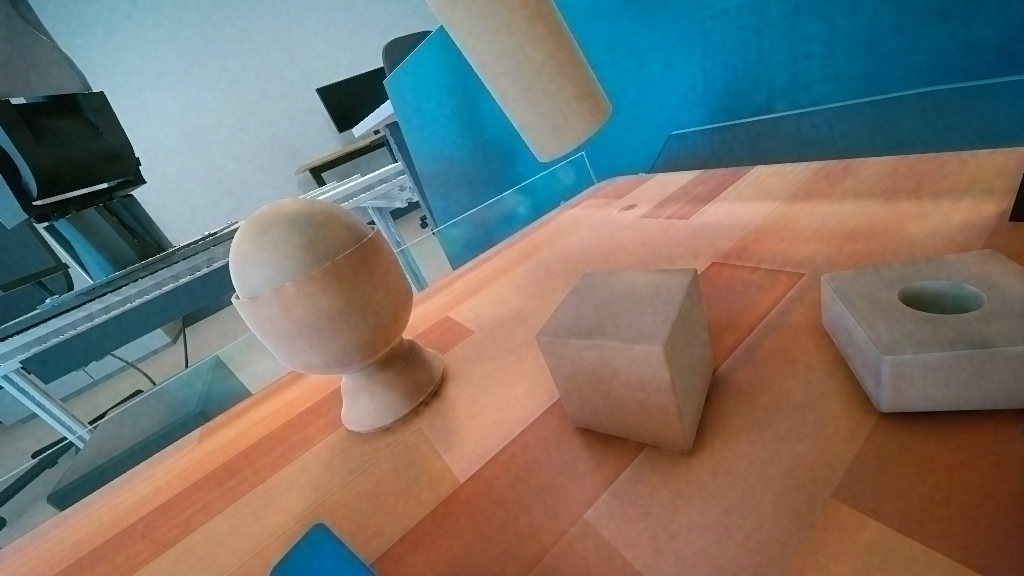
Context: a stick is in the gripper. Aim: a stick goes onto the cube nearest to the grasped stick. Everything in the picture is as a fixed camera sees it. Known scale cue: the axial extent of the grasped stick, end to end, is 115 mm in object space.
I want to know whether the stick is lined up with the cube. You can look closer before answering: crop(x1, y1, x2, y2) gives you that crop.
crop(310, 0, 870, 560)
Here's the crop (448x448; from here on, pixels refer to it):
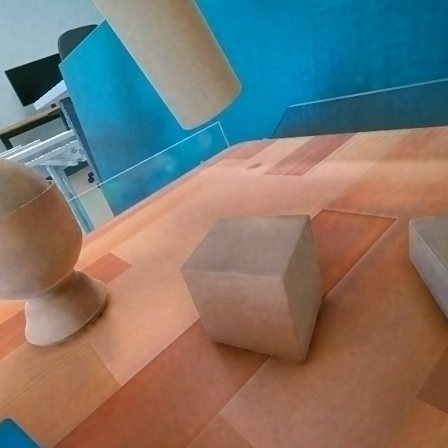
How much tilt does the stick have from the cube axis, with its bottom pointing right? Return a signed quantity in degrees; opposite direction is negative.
+15
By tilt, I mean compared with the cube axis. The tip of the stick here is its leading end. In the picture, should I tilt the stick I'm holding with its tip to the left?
Yes
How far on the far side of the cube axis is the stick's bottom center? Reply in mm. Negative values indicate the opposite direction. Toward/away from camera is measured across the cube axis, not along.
-2
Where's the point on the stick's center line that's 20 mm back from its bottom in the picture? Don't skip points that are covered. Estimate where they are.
[157, 21]
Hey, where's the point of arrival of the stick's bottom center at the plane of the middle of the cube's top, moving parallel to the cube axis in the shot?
[250, 243]
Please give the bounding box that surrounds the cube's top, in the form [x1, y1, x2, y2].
[177, 213, 310, 278]
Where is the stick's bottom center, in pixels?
[211, 107]
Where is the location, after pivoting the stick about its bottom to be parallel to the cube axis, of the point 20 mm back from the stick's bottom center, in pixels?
[181, 7]
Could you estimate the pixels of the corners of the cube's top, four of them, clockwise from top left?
[218, 217], [310, 213], [283, 278], [177, 269]
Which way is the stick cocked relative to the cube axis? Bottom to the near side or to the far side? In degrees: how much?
far side, 9 degrees
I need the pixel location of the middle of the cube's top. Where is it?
[243, 241]
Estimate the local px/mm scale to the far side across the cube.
1.9
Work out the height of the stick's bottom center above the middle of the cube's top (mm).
38 mm
